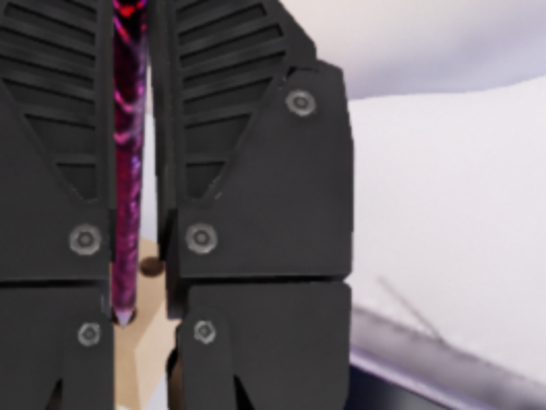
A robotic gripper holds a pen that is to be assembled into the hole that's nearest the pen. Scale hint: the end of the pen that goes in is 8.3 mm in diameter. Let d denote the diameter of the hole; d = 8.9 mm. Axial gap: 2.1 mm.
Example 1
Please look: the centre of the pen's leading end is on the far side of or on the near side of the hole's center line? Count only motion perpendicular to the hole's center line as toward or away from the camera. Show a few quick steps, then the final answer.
Leading end at [123, 328], hole at [122, 313]
Gap along the axis ≈ 2.1 mm
Pushed straight in, it lands at [123, 332]
Its miss has a component of 19.0 px to the near side
Scale that way ≈ 2.51 px/mm
Offset = 19.0 / 2.51 = 7.6 mm
Final answer: near side
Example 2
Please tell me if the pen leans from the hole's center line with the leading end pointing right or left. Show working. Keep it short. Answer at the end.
Leading end at [123, 328]
50 mm back along its center line: [126, 224]
If it were straight, that would be at [110, 218]
The difference has a component of 14.4 px right
At about 3.5 px/mm, that's 14.4 / 3.5 = 4.1 mm
Its tail end leans asin(4.1 / 50) = 5° that way, so its leading end points left
Final answer: left
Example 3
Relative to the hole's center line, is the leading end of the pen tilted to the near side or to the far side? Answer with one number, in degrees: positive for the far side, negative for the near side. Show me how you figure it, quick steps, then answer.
If it were straight, the pen would be seen about 37° from end-on
It's seen about 34° from end-on
Its tail end leans 37 - 34 = 3° to the near side, so its leading end points to the far side
Final answer: +3
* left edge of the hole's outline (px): [109, 315]
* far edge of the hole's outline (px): [121, 302]
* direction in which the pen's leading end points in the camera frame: [-0.03, 0.80, 0.60]
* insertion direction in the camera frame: [0.05, 0.82, 0.56]
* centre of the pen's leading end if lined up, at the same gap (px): [121, 309]
